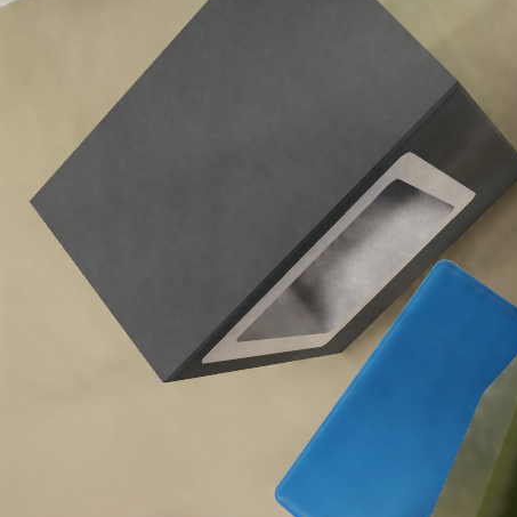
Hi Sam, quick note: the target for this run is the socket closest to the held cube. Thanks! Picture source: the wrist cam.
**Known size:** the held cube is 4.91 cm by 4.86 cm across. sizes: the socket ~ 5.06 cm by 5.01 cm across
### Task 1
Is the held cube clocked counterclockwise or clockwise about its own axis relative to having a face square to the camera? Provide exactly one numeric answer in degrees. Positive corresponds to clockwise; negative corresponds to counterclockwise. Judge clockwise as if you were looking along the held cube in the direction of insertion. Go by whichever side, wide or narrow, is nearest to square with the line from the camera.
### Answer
-9
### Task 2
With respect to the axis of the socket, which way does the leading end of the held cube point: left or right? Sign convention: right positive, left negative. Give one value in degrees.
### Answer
-12
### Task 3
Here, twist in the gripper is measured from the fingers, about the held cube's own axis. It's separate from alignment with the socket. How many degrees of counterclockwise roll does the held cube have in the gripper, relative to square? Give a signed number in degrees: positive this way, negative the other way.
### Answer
-11
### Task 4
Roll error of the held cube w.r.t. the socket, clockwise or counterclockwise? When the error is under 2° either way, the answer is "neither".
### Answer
clockwise
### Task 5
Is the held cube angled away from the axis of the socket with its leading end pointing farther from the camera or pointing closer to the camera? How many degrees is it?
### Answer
farther, 1°
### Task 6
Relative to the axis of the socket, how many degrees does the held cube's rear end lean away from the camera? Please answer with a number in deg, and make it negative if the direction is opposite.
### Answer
-1
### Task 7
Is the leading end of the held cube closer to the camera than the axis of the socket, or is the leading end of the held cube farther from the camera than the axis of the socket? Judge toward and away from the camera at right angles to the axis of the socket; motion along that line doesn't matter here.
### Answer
closer
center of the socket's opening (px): [357, 267]
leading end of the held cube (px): [388, 372]
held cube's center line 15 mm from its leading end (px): [449, 419]
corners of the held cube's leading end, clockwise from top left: [439, 252], [475, 284], [351, 459], [266, 497]
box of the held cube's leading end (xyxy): [266, 252, 475, 497]
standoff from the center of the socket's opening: 28.9 mm
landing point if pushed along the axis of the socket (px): [299, 266]
